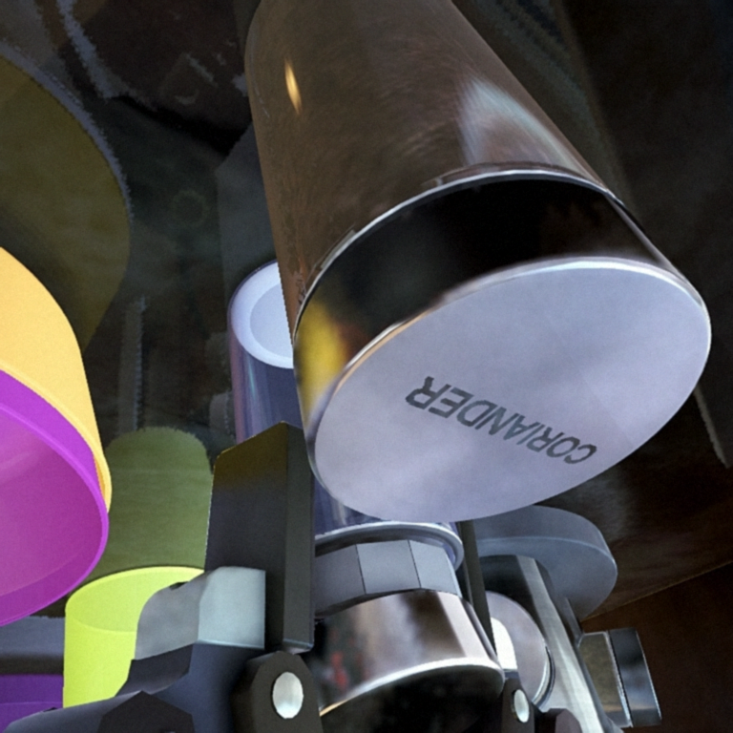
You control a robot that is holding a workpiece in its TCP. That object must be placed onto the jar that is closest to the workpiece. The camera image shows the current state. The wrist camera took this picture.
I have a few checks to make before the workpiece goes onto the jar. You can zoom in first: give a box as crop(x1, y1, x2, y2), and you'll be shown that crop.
crop(200, 393, 540, 733)
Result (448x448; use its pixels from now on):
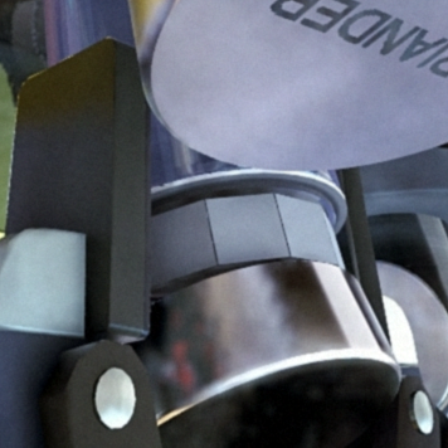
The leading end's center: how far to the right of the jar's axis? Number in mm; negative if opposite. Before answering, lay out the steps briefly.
Leading end at (218, 352), jar at (222, 314)
Gap along the axis ≈ 4.7 mm
Pushed straight on, it lands at (211, 317)
Its miss has a component of 11.6 px to the left
Scale that way ≈ 7.08 px/mm
Offset = 11.6 / 7.08 = 1.6 mm
Final answer: -1.6
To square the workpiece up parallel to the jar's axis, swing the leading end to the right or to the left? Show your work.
Leading end at (218, 352)
10 mm back along its center line: (243, 427)
If it were straight, that would be at (233, 433)
The difference has a component of 10.4 px to the right
At about 7.75 px/mm, that's 10.4 / 7.75 = 1.3 mm
Its tail end leans asin(1.3 / 10) = 7° that way, so its leading end points to the left
Final answer: right
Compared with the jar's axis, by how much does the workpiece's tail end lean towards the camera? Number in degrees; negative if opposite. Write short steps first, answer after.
If it were straight, the workpiece would be seen about 75° from end-on
It's seen about 68° from end-on
Its tail end leans 75 - 68 = 7° nearer to the camera, so its leading end points further from the camera
Final answer: 7
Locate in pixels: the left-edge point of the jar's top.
(91, 345)
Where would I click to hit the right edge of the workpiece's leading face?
(361, 297)
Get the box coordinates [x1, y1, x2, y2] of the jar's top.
[90, 258, 350, 361]
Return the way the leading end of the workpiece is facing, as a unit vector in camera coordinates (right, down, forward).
[-0.32, -0.62, 0.71]
